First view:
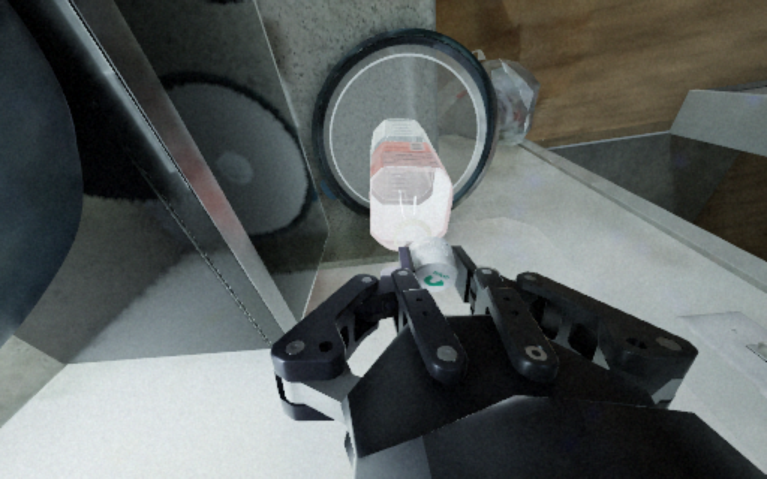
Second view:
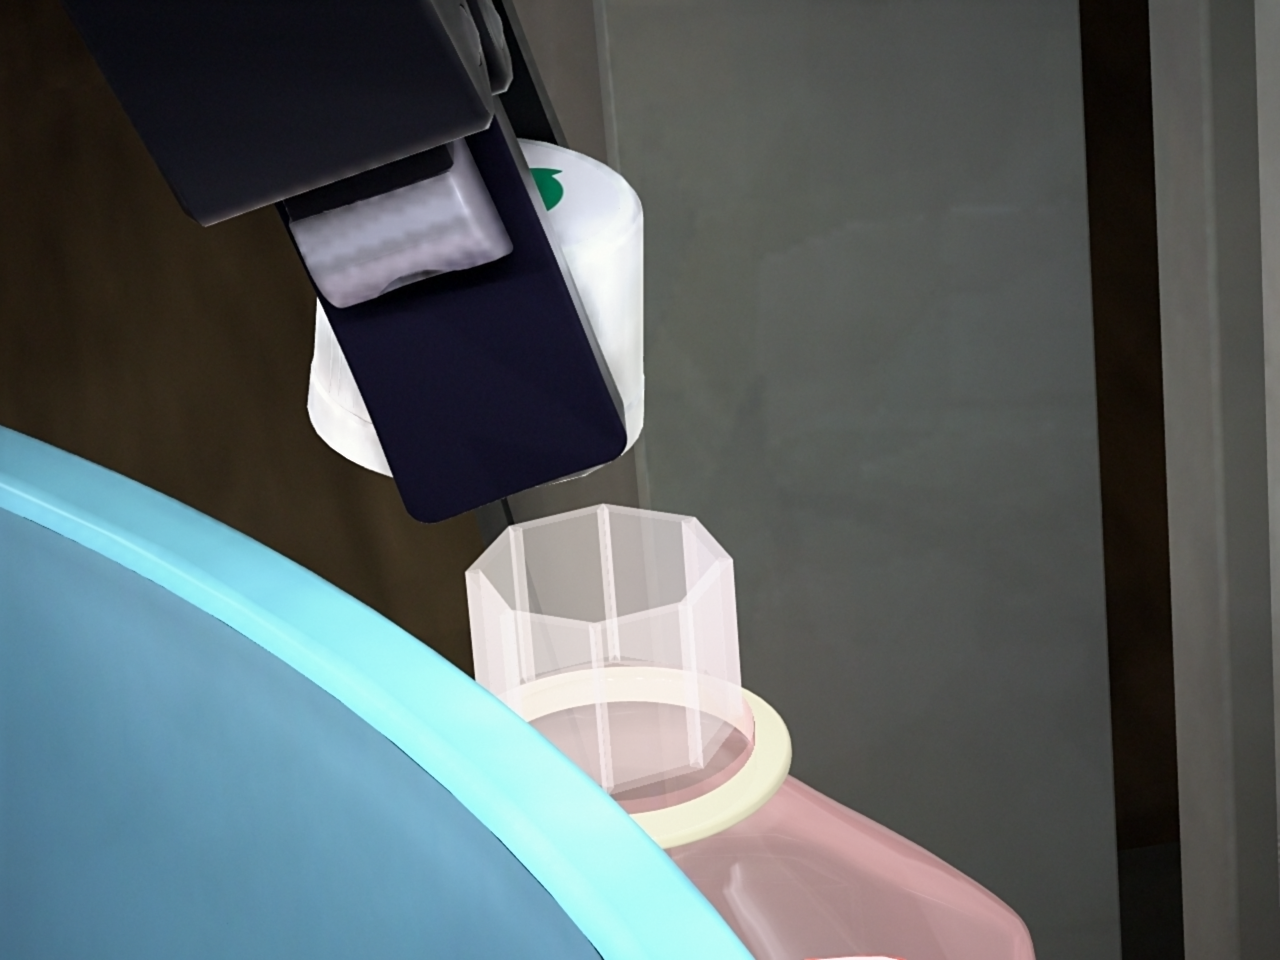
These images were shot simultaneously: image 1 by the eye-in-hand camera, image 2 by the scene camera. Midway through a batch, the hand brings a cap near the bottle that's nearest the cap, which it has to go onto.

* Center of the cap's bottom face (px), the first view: [428, 252]
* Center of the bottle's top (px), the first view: [415, 252]
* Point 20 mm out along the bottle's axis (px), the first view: [418, 270]
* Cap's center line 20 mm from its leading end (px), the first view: [432, 274]
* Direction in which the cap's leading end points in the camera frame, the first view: [0.00, -0.67, 0.74]
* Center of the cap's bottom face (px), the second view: [475, 419]
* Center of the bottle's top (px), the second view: [598, 564]
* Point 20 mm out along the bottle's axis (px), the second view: [582, 376]
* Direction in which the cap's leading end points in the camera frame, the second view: [-0.04, 0.89, 0.45]
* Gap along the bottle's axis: 13.1 mm
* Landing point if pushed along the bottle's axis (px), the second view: [487, 540]
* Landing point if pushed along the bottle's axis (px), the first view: [425, 241]

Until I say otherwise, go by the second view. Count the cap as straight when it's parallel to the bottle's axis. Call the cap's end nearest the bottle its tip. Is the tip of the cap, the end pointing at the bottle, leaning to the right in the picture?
No

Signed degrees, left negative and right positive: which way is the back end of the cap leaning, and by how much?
+6°

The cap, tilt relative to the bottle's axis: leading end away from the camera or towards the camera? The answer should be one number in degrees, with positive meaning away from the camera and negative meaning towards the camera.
0

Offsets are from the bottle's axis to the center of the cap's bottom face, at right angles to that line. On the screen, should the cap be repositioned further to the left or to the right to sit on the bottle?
It should be repositioned further to the right.

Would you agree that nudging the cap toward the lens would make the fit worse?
No

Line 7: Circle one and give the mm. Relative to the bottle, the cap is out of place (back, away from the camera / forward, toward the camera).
Back, away from the camera, 7.1 mm

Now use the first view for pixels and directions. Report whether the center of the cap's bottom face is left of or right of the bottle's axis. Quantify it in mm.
Right, 9.0 mm

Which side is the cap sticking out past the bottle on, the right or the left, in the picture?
right

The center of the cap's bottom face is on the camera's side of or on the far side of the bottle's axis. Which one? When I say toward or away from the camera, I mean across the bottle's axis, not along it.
Camera's side

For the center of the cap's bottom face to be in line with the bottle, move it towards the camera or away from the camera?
Away
